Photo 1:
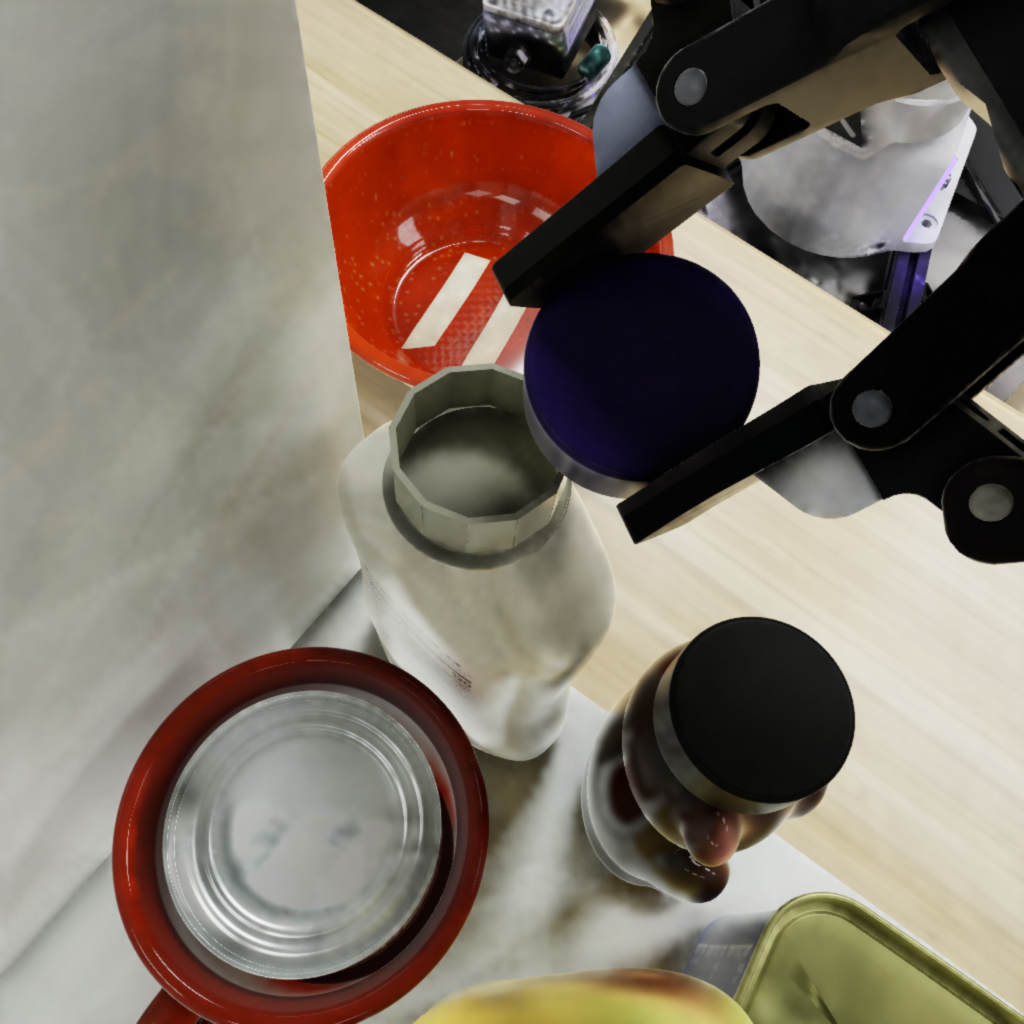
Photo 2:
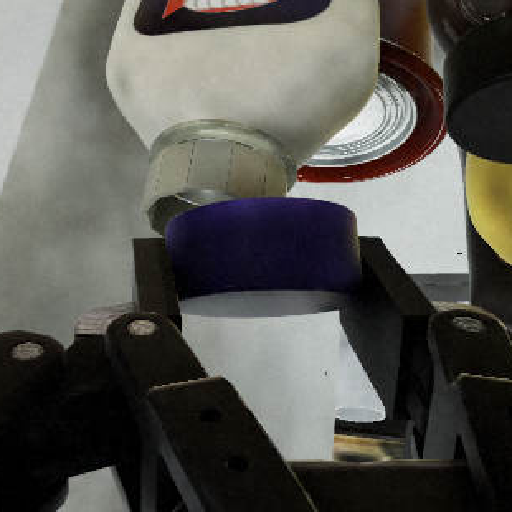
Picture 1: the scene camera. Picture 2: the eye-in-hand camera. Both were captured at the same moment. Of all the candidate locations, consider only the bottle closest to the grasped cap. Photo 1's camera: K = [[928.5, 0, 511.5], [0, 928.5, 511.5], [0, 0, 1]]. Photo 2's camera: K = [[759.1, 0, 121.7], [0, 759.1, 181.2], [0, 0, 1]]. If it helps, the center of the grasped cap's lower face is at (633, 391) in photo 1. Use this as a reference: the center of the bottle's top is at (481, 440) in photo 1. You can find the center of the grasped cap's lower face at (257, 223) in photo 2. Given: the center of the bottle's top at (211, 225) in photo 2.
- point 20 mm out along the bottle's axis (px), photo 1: (484, 384)
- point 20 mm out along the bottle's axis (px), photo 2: (200, 298)
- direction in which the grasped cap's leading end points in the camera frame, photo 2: [-0.01, -0.95, 0.30]
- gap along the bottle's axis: 11.5 mm
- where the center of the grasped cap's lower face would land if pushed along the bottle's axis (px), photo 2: (262, 177)
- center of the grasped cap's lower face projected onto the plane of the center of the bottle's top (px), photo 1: (622, 422)
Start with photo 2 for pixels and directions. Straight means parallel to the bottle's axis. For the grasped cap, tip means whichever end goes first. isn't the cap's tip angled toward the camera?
yes
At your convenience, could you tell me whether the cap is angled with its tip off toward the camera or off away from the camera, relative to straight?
Toward
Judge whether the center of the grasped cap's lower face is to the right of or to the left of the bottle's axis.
right
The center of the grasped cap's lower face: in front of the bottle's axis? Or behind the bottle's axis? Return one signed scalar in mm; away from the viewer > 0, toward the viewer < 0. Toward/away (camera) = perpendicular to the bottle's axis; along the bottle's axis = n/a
-26.7
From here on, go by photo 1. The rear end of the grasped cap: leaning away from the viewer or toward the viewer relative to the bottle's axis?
toward
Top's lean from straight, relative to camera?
17.0° toward the camera.
